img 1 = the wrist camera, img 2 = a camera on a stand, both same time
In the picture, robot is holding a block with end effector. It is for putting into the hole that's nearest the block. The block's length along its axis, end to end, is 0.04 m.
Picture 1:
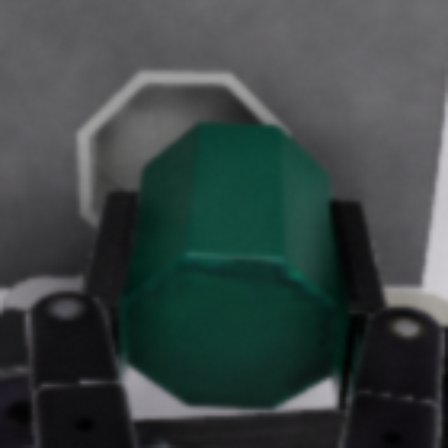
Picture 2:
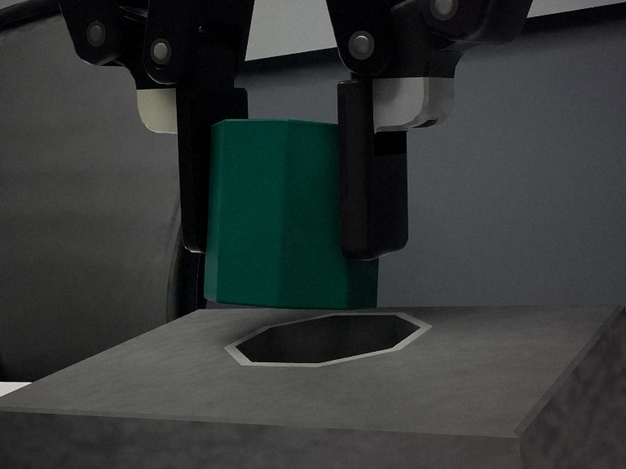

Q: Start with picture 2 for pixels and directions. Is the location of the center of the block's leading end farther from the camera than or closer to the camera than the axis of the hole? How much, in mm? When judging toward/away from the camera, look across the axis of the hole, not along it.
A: 7 mm farther

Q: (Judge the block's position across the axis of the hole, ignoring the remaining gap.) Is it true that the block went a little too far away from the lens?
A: Yes

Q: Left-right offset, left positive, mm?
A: 7 mm

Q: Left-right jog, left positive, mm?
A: -7 mm

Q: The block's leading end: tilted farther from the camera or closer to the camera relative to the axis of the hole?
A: Closer

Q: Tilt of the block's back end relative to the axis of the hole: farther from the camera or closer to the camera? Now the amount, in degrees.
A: 8° farther

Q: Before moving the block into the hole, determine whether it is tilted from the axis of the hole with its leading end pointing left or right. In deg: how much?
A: 10° left

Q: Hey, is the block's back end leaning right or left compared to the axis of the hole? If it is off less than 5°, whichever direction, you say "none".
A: Right
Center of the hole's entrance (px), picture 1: (183, 174)
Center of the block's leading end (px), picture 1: (234, 200)
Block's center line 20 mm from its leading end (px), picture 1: (232, 265)
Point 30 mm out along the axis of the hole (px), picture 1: (188, 241)
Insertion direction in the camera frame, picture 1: [-0.07, -0.41, 0.91]
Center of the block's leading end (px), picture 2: (289, 303)
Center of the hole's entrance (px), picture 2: (327, 337)
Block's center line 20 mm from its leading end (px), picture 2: (294, 216)
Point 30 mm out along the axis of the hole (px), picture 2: (310, 204)
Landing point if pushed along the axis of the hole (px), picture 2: (293, 333)
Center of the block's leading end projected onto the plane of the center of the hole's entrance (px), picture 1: (232, 185)
